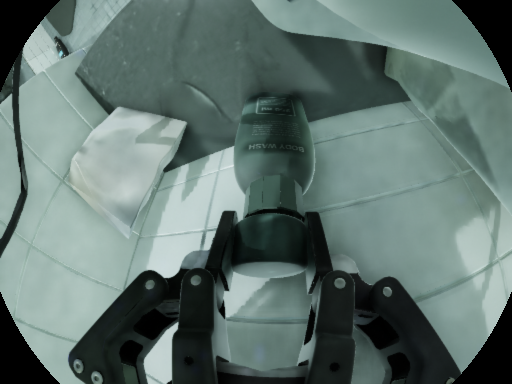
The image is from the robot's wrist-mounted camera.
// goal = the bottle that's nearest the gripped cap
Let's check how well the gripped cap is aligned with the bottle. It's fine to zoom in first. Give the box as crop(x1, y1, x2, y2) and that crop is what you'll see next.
crop(210, 150, 350, 290)
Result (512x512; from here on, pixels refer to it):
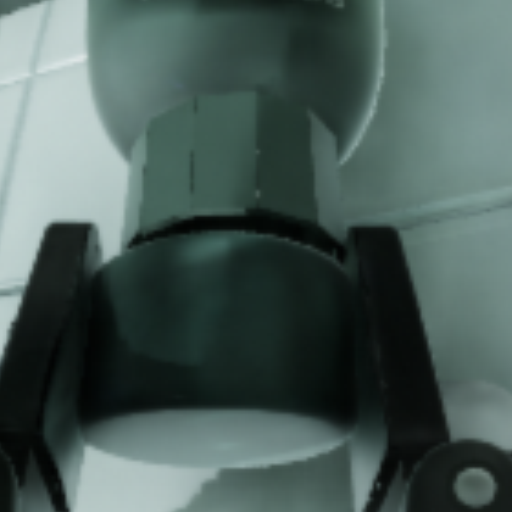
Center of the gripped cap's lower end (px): (222, 288)
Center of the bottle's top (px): (233, 269)
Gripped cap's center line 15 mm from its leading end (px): (220, 384)
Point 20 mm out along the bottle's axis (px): (232, 401)
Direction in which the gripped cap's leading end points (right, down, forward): [0.06, -0.79, 0.62]
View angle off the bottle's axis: 62°
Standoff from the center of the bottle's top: 1.9 mm
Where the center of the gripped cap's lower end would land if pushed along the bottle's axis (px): (222, 276)

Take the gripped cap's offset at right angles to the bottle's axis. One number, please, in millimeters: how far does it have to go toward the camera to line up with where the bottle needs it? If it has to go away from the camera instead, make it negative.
+2.3 mm

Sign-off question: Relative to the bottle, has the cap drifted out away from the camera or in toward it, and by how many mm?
Out away from the camera, 2.3 mm

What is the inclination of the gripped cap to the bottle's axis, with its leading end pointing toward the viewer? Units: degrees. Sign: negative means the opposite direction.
-1

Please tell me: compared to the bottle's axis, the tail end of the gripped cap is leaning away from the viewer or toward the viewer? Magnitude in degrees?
1° toward
